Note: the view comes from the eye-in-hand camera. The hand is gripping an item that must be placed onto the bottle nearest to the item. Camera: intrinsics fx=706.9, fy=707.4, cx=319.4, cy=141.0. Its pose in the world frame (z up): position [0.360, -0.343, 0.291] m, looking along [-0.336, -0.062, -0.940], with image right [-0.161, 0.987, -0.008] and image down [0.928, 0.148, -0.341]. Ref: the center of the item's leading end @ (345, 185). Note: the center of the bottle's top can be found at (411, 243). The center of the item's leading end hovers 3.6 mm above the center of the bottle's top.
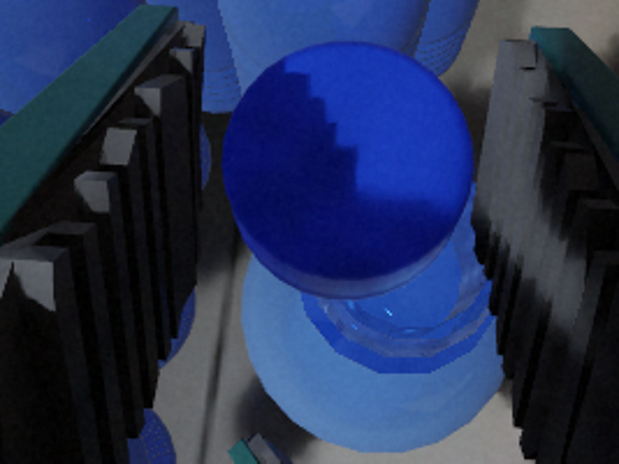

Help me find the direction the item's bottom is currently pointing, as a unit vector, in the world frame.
[0.01, 0.01, -1.00]
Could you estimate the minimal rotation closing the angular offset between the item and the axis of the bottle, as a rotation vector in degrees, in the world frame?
[0, 1, 0]
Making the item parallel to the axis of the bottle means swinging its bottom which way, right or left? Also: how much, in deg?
0 degrees
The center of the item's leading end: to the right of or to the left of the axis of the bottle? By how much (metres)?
left, 0.0086 m
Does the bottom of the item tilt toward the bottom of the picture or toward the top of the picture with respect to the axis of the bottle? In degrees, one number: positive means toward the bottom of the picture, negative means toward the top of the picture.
1
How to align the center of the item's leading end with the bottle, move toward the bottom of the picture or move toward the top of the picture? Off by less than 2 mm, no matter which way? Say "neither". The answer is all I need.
down
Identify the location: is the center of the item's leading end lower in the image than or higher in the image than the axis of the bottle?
higher
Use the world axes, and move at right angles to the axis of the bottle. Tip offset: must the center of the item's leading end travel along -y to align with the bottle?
no
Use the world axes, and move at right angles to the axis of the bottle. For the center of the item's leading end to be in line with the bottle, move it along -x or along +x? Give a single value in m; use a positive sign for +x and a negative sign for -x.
0.0053
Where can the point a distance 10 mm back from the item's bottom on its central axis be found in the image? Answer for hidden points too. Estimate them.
(347, 159)
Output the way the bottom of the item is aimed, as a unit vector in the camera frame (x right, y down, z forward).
[0.01, 0.35, 0.94]
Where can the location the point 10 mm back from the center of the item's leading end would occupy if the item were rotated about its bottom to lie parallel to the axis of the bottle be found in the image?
(347, 160)
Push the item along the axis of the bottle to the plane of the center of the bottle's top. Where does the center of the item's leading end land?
(344, 192)
